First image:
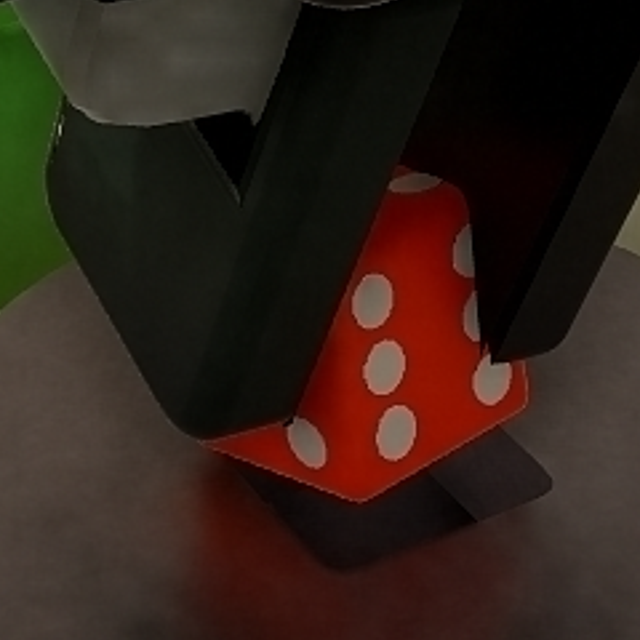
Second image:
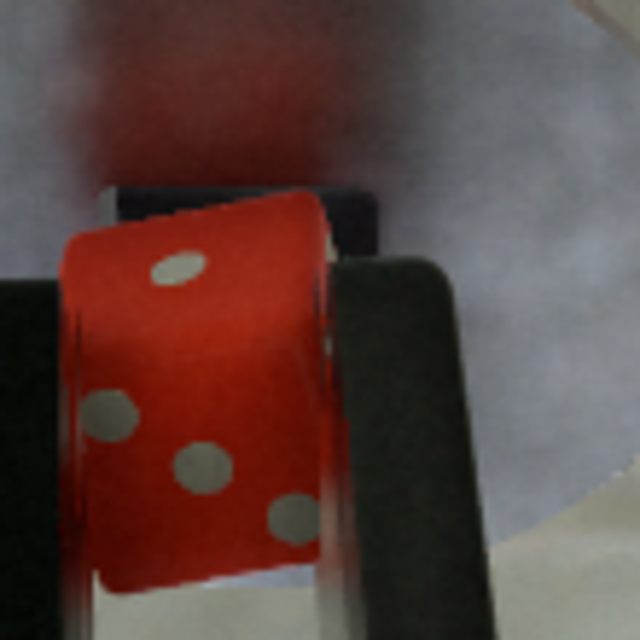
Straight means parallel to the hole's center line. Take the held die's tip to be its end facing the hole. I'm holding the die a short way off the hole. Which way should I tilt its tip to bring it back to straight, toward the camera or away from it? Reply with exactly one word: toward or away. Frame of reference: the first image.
away
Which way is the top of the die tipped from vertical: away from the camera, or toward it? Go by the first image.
away
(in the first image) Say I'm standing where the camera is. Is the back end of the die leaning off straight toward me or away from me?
Away
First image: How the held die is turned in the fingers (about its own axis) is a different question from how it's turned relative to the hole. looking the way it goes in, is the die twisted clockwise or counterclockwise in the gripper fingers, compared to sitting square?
counterclockwise
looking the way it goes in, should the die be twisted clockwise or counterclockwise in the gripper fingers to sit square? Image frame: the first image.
clockwise
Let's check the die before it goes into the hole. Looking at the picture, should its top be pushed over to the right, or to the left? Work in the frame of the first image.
Right
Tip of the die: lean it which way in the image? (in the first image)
Left
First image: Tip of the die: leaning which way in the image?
Right
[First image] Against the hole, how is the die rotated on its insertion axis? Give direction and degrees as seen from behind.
Anticlockwise 14°
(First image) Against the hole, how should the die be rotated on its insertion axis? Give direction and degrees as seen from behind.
Clockwise 14°
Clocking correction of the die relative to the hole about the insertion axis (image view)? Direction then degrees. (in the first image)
CW 14 deg
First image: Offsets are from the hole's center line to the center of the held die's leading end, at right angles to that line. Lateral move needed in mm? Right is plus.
0.8 mm
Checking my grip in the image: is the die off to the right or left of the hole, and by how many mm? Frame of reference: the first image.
Left, 0.8 mm
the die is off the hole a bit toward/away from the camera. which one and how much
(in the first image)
toward, 0.7 mm
